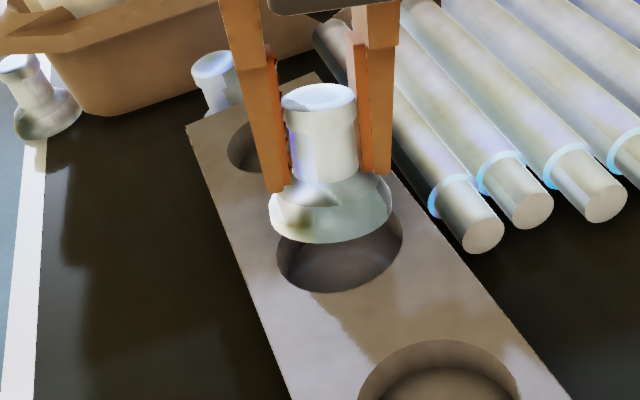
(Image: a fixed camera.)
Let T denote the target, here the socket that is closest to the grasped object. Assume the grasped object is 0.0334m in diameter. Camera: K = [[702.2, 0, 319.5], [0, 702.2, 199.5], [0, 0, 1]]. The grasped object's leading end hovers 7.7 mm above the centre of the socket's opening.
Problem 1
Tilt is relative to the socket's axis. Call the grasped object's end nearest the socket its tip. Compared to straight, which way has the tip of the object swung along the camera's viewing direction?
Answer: Toward the camera

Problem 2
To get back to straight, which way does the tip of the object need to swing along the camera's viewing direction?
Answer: Away from the camera

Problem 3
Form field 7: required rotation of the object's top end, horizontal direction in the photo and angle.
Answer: Left, 10°

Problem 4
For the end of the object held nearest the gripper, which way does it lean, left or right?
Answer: right

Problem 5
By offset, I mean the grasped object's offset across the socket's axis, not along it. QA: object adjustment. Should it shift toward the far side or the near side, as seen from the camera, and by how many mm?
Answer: Near side, 4.8 mm
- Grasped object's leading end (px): [330, 211]
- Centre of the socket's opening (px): [338, 242]
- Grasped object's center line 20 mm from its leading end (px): [323, 144]
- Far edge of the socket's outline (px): [325, 202]
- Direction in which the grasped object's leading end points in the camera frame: [0.11, 0.88, 0.47]
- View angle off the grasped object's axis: 61°
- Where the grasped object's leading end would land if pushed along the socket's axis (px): [337, 230]
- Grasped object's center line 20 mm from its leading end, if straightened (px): [312, 155]
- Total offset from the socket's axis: 4.8 mm
